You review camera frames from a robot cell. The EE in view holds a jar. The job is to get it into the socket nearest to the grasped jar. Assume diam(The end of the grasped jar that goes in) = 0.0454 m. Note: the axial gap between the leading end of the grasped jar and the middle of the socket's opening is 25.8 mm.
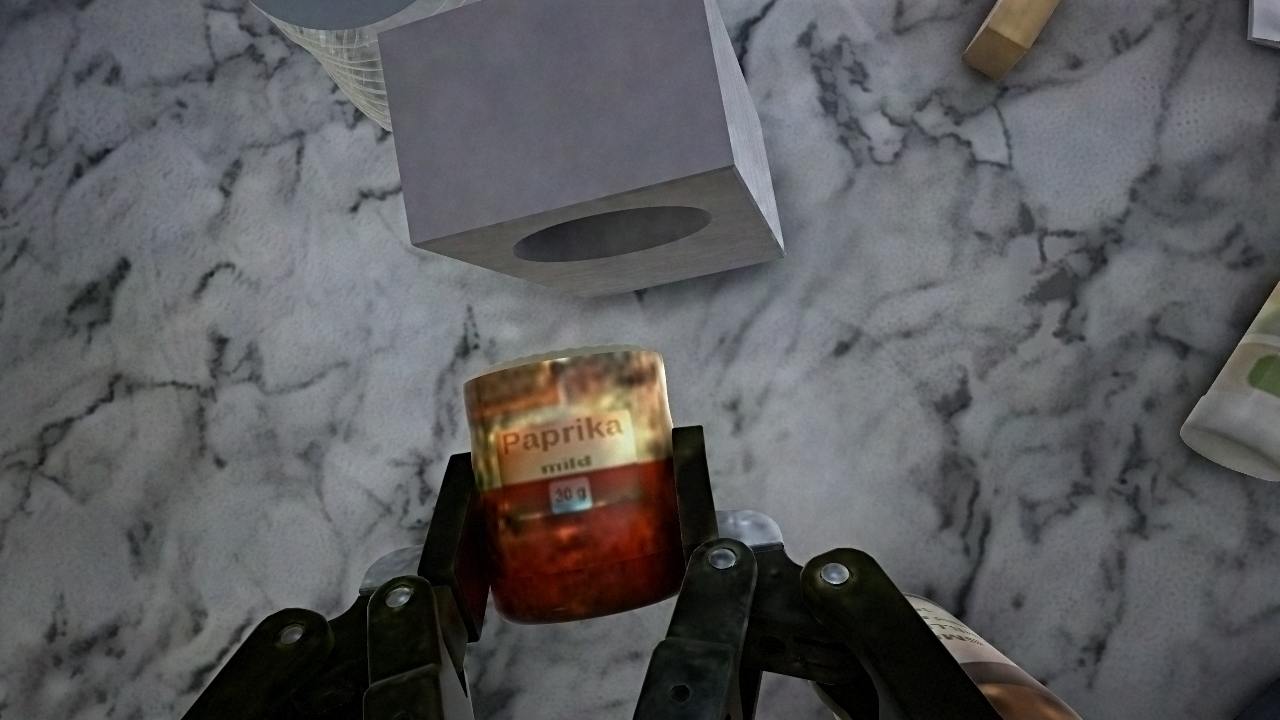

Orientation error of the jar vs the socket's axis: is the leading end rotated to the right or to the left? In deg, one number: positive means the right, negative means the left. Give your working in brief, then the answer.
Leading end at [561, 358]
50 mm back along its center line: [597, 582]
If it were straight, that would be at [599, 580]
The difference has a component of 2.4 px to the left
At about 4.56 px/mm, that's 2.4 / 4.56 = 0.5 mm
Its back end leans asin(0.5 / 50) = 1° that way, so its leading end points to the right
Answer: 1

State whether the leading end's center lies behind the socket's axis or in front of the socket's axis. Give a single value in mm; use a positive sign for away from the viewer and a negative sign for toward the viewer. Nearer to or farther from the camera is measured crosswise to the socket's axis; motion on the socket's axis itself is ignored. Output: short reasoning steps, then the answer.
Leading end at [561, 358], socket at [612, 236]
Gap along the axis ≈ 25.8 mm
Pushed straight in, it lands at [542, 247]
Its miss has a component of 0.7 px toward the viewer
Scale that way ≈ 0.95 px/mm
Offset = 0.7 / 0.95 = 0.7 mm
Answer: -0.7

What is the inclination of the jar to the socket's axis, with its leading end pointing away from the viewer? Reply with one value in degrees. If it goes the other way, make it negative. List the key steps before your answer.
If it were straight, the jar would be seen about 85° from end-on
It's seen about 82° from end-on
Its back end leans 85 - 82 = 3° toward the viewer, so its leading end points away from the viewer
Answer: 3

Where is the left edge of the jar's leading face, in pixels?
[475, 373]

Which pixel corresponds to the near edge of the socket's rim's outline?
[613, 211]

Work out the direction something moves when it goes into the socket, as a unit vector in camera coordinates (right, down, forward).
[-0.18, -0.98, 0.07]

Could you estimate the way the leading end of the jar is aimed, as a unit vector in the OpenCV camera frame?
[-0.17, -0.98, 0.13]

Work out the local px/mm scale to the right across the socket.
4.3

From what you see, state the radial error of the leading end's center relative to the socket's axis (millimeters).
16.4 mm
